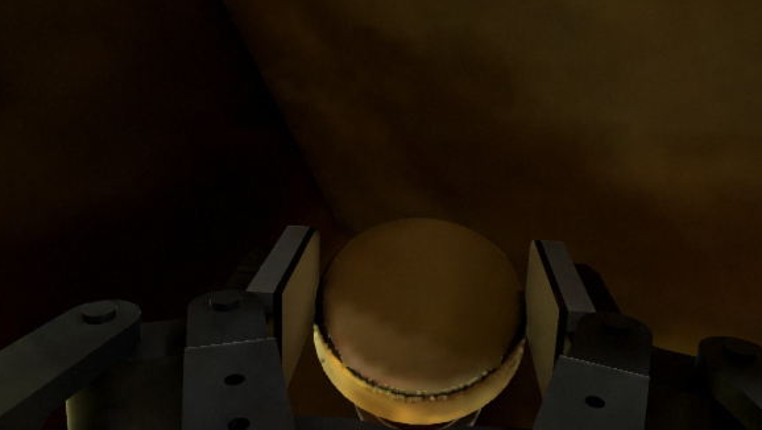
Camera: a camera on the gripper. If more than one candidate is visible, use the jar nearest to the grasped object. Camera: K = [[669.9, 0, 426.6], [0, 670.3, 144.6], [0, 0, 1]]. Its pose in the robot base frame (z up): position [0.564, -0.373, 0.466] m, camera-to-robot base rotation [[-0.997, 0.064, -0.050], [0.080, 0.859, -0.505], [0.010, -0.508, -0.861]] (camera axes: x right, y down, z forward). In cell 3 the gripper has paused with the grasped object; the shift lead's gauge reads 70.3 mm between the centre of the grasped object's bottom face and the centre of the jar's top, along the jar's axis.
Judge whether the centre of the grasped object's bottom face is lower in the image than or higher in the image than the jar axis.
lower
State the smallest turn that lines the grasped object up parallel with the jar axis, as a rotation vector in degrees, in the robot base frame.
[-15, 3, 0]
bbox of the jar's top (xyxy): [356, 298, 481, 427]
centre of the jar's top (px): [418, 359]
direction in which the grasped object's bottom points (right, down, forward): [-0.04, 0.72, 0.69]
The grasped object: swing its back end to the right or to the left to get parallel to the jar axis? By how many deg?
2 degrees left
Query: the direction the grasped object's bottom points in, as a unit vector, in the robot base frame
[0.05, 0.26, -0.96]
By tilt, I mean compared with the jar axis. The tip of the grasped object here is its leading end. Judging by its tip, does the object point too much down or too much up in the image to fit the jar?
down
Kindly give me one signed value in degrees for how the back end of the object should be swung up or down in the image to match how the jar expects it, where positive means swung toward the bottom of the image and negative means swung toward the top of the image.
+15°
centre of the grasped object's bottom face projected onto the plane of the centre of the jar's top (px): [419, 380]
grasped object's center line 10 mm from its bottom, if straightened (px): [420, 309]
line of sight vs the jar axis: 13 degrees
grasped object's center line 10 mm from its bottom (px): [421, 298]
